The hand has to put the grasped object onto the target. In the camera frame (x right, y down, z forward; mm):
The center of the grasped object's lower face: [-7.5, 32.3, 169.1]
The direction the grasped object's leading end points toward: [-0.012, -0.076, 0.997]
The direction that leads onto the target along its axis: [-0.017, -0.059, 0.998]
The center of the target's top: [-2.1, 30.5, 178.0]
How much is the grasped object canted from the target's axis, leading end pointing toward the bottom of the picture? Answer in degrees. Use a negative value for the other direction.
-1.0
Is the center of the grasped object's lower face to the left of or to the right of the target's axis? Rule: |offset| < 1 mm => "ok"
left
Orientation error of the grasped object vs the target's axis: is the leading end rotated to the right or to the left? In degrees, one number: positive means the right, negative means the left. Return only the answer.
0.3
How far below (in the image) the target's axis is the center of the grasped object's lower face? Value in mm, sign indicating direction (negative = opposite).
1
